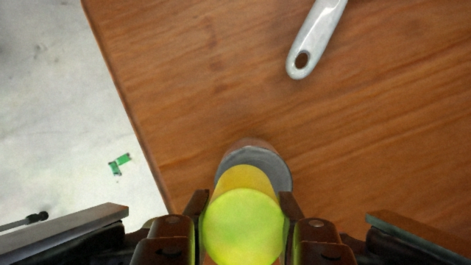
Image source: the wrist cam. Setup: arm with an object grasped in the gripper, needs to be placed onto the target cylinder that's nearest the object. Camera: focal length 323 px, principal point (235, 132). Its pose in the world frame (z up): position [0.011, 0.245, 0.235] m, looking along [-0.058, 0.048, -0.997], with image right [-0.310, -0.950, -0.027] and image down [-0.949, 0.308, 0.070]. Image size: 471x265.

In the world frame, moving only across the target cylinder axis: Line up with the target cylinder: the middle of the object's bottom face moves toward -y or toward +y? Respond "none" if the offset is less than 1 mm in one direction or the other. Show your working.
Move to the right ≈ 5.1 mm, along [-0.31, -0.95, 0.00]
Move toward the bottom of the picture ≈ -2.1 mm, along [-0.95, 0.31, 0.00]
y: 5.1 × -0.95 + -2.1 × 0.31 = -5.5 mm
Answer: -y
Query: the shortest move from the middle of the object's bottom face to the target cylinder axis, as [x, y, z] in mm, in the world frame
[0.4, -5.5, 0.0]
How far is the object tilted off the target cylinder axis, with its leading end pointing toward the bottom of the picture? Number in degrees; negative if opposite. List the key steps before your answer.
Leading end at (244, 191)
50 mm back along its center line: (243, 222)
If it were straight, that would be at (243, 225)
The difference has a component of 3.3 px toward the top of the picture
At about 2.61 px/mm, that's 3.3 / 2.61 = 1.3 mm
Its rear end leans asin(1.3 / 50) = 1° that way, so its leading end points toward the bottom of the picture
Answer: 1
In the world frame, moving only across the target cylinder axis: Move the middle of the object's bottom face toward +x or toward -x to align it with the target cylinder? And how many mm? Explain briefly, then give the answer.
Move to the right ≈ 5.1 mm, along [-0.31, -0.95, 0.00]
Move toward the bottom of the picture ≈ -2.1 mm, along [-0.95, 0.31, 0.00]
x: 5.1 × -0.31 + -2.1 × -0.95 = 0.4 mm
Answer: +x, 0.4 mm
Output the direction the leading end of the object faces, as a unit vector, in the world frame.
[-0.02, 0.01, -1.00]
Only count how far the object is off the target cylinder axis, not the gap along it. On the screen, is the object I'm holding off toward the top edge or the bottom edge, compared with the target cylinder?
bottom
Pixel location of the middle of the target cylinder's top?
(253, 185)
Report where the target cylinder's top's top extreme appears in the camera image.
(253, 146)
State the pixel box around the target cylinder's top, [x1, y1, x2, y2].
[213, 146, 293, 224]
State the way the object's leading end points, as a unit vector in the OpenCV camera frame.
[0.03, -0.04, 1.00]
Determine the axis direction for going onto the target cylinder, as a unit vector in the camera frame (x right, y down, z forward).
[0.03, -0.07, 1.00]
